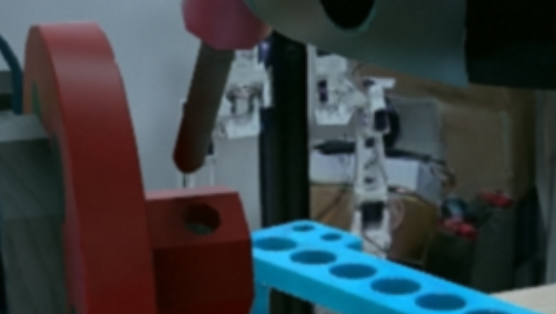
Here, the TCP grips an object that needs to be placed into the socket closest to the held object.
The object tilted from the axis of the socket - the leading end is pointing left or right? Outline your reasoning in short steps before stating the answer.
Leading end at (186, 167)
30 mm back along its center line: (224, 23)
If it were straight, that would be at (209, 27)
The difference has a component of 14.4 px right
At about 7.33 px/mm, that's 14.4 / 7.33 = 2.0 mm
Its tail end leans asin(2.0 / 30) = 4° that way, so its leading end points left
Final answer: Left
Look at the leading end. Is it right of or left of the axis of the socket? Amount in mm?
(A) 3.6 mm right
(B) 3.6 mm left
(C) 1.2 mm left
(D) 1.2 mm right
B
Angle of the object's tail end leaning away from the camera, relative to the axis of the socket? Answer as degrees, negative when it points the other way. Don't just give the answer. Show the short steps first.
If it were straight, the object would be seen about 40° from end-on
It's seen about 43° from end-on
Its tail end leans 43 - 40 = 3° away from the camera, so its leading end points towards the camera
Final answer: 3
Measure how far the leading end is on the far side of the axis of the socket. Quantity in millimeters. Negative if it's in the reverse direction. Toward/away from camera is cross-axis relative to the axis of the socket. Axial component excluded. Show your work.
Leading end at (186, 167), socket at (201, 219)
Gap along the axis ≈ 1.3 mm
Pushed straight in, it lands at (185, 172)
Its miss has a component of 43.6 px away from the camera
Scale that way ≈ 5.12 px/mm
Offset = 43.6 / 5.12 = 8.5 mm
Final answer: 8.5
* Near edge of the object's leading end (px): (184, 177)
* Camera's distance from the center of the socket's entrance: 20.3 cm
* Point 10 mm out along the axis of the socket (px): (209, 178)
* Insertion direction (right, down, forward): [-0.14, 0.57, 0.81]
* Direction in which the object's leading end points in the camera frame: [-0.21, 0.60, 0.77]
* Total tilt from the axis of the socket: 5 degrees
